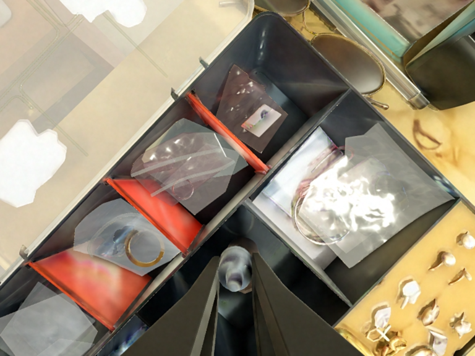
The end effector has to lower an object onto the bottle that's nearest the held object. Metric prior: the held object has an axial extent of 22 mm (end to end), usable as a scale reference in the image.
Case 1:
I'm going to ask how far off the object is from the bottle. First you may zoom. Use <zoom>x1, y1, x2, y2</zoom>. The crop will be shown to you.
<zoom>180, 210, 280, 310</zoom>
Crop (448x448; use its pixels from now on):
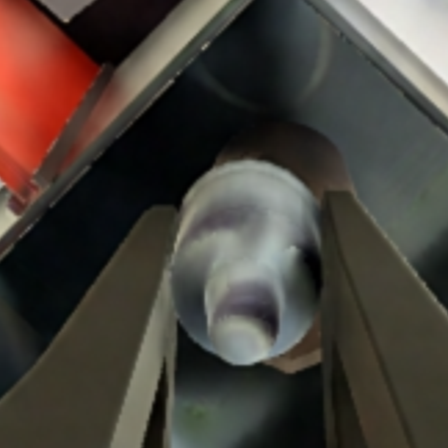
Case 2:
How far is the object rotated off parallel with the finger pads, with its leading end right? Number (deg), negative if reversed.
+2
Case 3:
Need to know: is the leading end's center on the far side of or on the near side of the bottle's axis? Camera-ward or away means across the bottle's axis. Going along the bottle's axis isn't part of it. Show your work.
Leading end at (251, 232), bottle at (290, 317)
Gap along the axis ≈ 0.9 mm
Pushed straight on, it lands at (251, 229)
Its miss has a component of 89.3 px to the near side
Scale that way ≈ 8.69 px/mm
Offset = 89.3 / 8.69 = 10.3 mm
Answer: Near side
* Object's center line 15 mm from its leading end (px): (247, 298)
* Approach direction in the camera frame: [0.00, -0.04, 1.00]
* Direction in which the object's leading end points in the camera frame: [0.02, -0.04, 1.00]
